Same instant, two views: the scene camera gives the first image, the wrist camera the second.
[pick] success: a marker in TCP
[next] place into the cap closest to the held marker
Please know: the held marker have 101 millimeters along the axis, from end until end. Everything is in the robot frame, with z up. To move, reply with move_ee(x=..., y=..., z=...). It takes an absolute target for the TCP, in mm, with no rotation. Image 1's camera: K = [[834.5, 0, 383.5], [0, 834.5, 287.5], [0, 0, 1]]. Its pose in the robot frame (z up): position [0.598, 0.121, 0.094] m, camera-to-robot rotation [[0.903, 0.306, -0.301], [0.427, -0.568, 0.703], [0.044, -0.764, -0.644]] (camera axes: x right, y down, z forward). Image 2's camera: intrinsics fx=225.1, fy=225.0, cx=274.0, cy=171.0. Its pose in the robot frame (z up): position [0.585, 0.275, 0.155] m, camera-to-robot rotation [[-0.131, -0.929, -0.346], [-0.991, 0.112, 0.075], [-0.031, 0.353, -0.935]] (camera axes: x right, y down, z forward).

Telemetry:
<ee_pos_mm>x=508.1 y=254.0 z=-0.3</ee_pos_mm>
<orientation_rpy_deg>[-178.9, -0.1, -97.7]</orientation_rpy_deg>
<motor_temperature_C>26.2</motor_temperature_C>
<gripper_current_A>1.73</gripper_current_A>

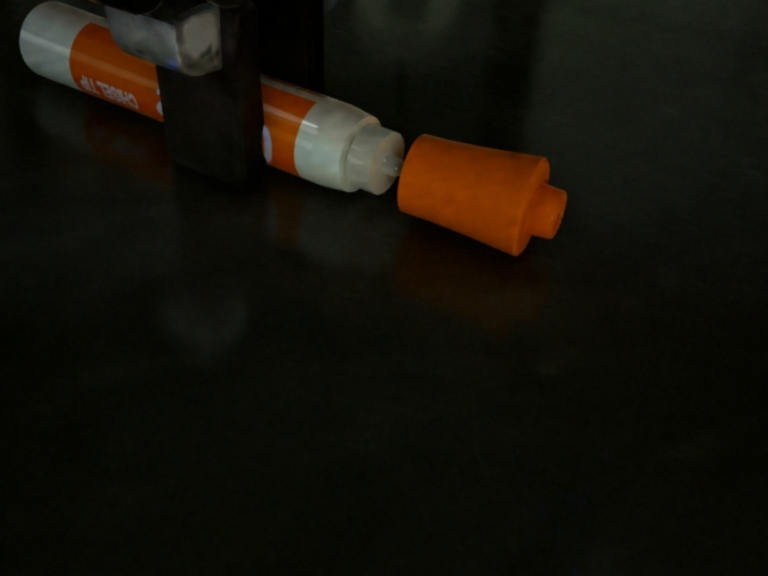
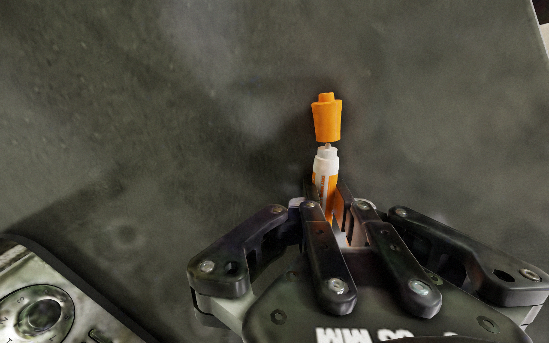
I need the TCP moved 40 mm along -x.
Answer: move_ee(x=468.1, y=254.0, z=-0.3)
